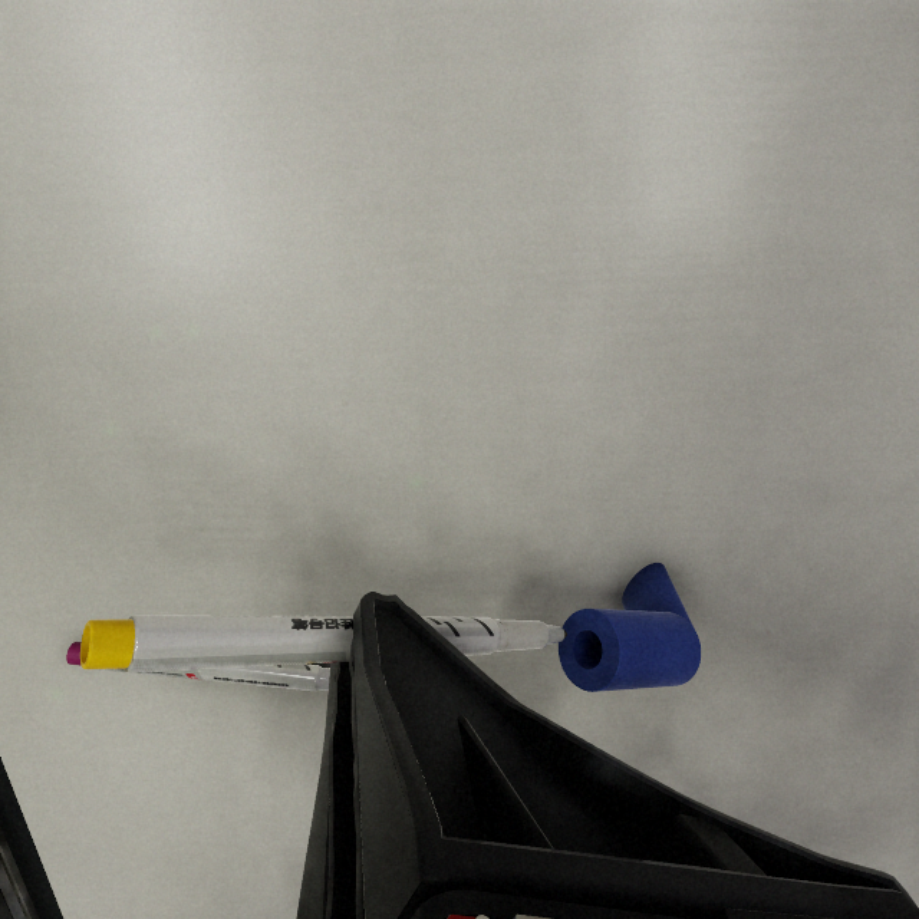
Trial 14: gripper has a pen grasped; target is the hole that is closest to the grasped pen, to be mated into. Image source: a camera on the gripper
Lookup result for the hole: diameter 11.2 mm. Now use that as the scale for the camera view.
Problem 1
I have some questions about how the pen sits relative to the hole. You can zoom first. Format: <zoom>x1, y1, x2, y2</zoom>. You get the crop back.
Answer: <zoom>470, 570, 650, 750</zoom>
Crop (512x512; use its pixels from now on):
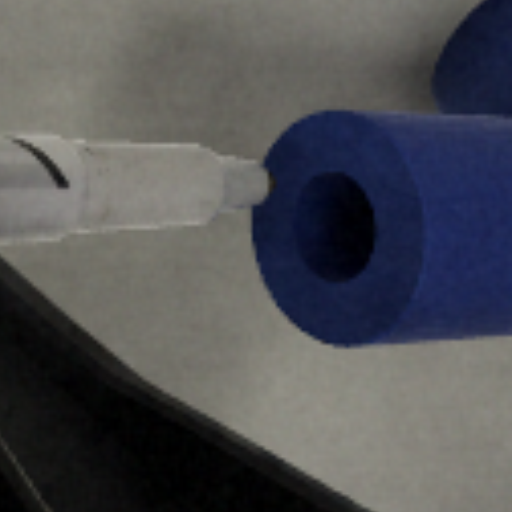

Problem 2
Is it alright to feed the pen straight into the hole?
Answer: No. Shift the pen 5 mm down in the image and 6 mm toward the camera. Then push it straight in.
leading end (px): x=270, y=182
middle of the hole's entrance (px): x=333, y=226
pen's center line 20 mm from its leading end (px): x=137, y=185
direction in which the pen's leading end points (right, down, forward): [0.78, 0.15, 0.61]
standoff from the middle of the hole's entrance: 2 mm
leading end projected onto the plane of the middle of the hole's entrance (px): x=285, y=182
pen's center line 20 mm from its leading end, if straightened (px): x=138, y=181
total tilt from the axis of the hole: 1 deg
